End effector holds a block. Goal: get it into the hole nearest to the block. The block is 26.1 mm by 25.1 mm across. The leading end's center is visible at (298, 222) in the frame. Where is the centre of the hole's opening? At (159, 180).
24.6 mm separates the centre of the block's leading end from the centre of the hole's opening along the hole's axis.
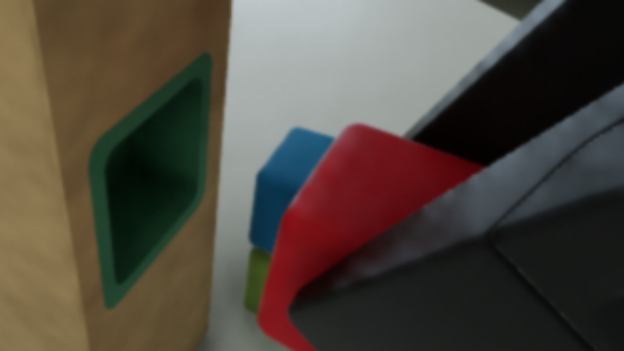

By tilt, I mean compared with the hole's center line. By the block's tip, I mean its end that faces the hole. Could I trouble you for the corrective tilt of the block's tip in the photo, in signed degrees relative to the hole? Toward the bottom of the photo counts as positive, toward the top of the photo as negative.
+4°
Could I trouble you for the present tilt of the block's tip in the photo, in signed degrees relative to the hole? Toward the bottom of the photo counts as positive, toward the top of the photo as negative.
-4°
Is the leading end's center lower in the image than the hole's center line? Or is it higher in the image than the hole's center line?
higher
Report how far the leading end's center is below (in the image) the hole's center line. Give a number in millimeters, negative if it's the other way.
-2.0
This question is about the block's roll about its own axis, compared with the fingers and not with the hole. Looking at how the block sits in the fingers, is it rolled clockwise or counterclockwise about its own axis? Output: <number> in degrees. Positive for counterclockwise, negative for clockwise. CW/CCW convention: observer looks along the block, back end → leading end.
2
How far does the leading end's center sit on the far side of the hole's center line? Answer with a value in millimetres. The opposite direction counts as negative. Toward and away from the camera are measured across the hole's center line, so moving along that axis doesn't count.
-2.8
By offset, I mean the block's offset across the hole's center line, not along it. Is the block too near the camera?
Yes
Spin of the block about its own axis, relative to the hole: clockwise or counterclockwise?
counterclockwise
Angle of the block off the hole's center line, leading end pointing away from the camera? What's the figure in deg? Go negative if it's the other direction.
-1
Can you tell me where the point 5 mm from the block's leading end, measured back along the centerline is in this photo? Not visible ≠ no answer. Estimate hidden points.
(331, 238)
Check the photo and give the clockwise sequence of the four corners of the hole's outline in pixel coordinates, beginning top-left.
(103, 156), (202, 70), (197, 196), (116, 291)
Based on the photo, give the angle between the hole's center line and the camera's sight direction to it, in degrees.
66°
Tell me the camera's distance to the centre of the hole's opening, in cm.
9.0 cm
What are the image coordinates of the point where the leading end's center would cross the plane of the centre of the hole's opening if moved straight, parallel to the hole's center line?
(157, 167)
